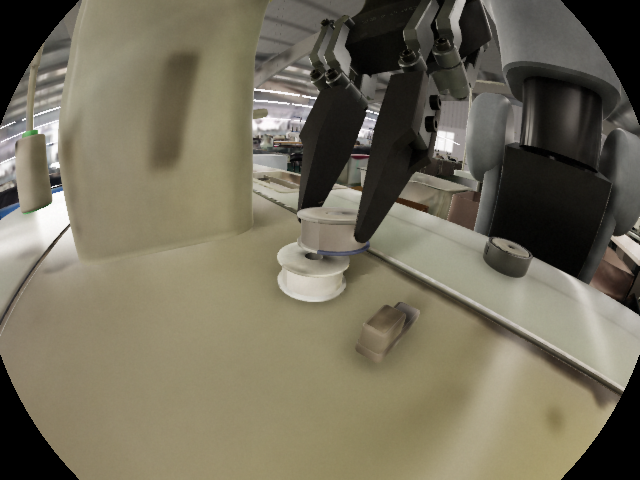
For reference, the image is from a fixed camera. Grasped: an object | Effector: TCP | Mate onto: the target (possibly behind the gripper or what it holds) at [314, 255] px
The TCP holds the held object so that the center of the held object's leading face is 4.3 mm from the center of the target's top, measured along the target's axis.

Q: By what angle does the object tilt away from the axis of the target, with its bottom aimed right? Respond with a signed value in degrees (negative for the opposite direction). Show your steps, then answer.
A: Bottom at (333, 243)
10 mm back along its center line: (334, 215)
If it were straight, that would be at (336, 216)
The difference has a component of 1.6 px left
At about 2.95 px/mm, that's 1.6 / 2.95 = 0.5 mm
Its tail end leans asin(0.5 / 10) = 3° that way, so its bottom points right
So: 3
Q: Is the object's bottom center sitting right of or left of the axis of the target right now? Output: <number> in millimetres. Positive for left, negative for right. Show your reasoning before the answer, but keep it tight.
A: Bottom at (333, 243), target at (314, 255)
Gap along the axis ≈ 4.3 mm
Pushed straight on, it lands at (332, 253)
Its miss has a component of 18.0 px right
Scale that way ≈ 2.81 px/mm
Offset = 18.0 / 2.81 = 6.4 mm
So: -6.4
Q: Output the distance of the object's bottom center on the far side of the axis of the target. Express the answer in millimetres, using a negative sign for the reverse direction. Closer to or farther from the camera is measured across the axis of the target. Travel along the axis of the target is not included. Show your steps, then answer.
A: Bottom at (333, 243), target at (314, 255)
Gap along the axis ≈ 4.3 mm
Pushed straight on, it lands at (332, 253)
Its miss has a component of 3.2 px away from the camera
Scale that way ≈ 1.27 px/mm
Offset = 3.2 / 1.27 = 2.5 mm
So: 2.5
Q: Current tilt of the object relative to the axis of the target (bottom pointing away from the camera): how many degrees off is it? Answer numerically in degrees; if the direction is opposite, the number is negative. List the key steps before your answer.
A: Bottom at (333, 243)
10 mm back along its center line: (334, 215)
If it were straight, that would be at (336, 216)
The difference has a component of 0.8 px away from the camera
At about 0.87 px/mm, that's 0.8 / 0.87 = 0.9 mm
Its tail end leans asin(0.9 / 10) = 5° that way, so its bottom points towards the camera
So: -5
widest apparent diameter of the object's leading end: 73 px
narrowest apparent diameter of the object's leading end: 23 px
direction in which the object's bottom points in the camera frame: [-0.03, 0.95, 0.30]
